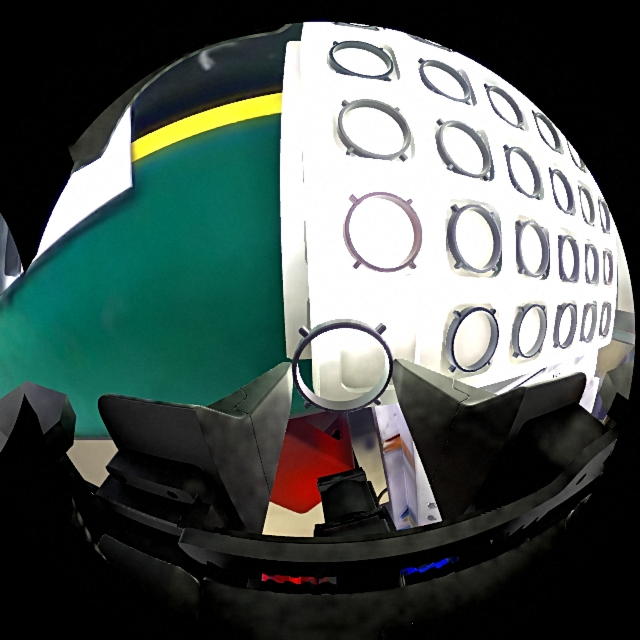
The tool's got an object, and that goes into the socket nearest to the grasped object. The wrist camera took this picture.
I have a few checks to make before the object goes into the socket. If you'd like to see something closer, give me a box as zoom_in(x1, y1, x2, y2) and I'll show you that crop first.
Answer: zoom_in(170, 140, 490, 460)
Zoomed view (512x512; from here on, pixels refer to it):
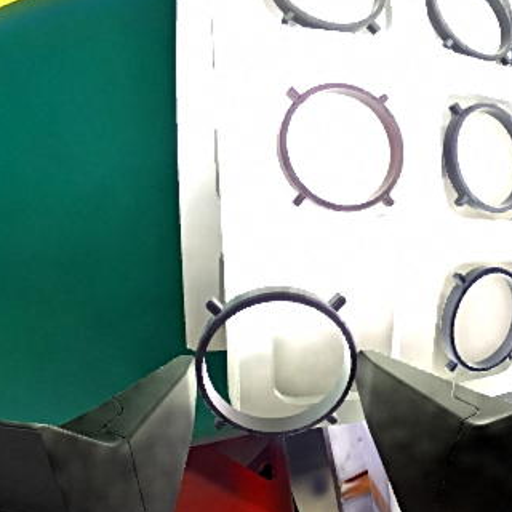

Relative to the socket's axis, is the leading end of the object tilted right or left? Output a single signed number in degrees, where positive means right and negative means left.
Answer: 6

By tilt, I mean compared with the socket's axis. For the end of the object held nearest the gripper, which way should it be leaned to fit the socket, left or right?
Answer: right

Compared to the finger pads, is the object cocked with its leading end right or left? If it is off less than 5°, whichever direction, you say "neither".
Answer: neither

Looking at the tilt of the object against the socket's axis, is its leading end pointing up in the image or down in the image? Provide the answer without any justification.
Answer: Up
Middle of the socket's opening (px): [339, 335]
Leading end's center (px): [275, 360]
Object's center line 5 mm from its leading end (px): [277, 368]
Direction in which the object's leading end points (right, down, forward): [0.00, -0.28, 0.96]
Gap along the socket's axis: 22.0 mm
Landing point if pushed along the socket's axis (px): [263, 338]
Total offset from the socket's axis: 27.9 mm
